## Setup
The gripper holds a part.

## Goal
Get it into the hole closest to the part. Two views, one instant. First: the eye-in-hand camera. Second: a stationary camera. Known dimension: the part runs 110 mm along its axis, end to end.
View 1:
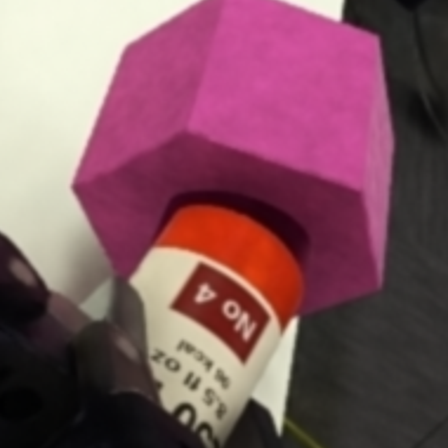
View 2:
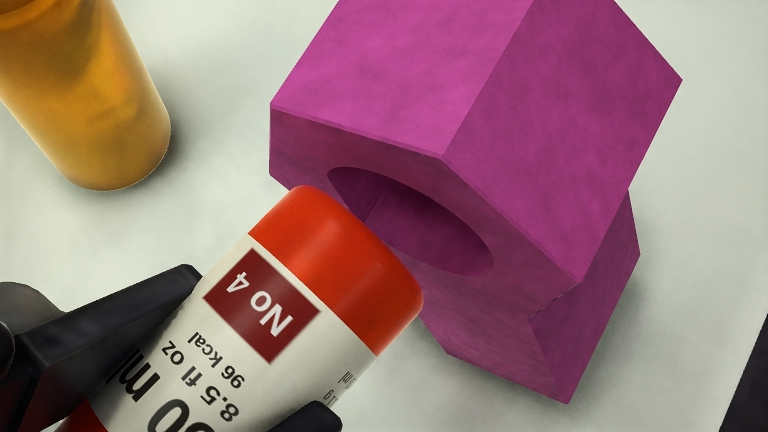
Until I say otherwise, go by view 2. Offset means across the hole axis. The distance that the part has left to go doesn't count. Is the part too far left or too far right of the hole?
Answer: left
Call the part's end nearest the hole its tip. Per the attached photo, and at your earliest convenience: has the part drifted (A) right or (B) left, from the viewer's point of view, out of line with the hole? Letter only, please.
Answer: B
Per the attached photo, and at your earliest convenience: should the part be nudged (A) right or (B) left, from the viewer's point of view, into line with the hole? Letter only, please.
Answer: A
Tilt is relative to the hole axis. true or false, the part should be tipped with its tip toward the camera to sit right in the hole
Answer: false
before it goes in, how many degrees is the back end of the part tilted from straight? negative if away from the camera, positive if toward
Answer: -9°
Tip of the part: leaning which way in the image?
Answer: Right
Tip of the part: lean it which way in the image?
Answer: Left
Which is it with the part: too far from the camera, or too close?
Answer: Too close to the camera, 9 mm.
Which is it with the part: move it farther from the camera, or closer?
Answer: Move it farther from the camera, 9 mm.
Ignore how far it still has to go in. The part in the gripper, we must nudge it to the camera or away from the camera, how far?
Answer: Away from the camera, 9 mm.
